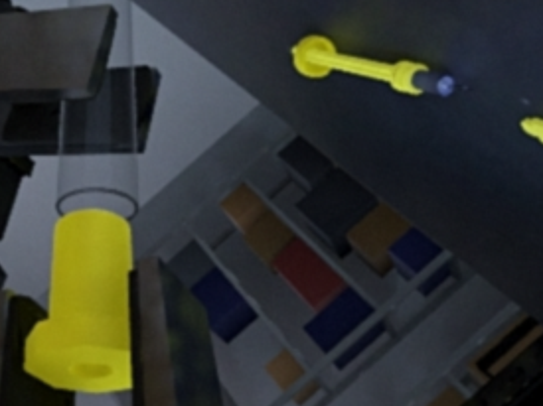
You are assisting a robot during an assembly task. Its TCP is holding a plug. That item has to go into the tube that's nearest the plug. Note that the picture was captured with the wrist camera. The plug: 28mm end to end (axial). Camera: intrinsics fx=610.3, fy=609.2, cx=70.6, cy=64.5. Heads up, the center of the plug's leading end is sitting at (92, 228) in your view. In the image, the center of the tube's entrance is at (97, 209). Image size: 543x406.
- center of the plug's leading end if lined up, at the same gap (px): (96, 239)
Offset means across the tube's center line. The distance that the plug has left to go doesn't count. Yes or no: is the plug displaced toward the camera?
Yes
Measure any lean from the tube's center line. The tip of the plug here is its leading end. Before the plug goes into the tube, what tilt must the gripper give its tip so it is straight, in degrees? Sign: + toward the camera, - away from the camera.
+6°
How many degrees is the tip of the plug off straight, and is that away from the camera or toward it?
6°, away from the camera
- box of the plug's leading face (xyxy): [54, 208, 130, 247]
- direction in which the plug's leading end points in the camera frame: [0.03, -0.71, 0.70]
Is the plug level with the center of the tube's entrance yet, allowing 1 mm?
no
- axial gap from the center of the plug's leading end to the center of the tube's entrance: 0.0070 m
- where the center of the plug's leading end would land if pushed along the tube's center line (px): (92, 198)
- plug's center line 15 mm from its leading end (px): (91, 297)
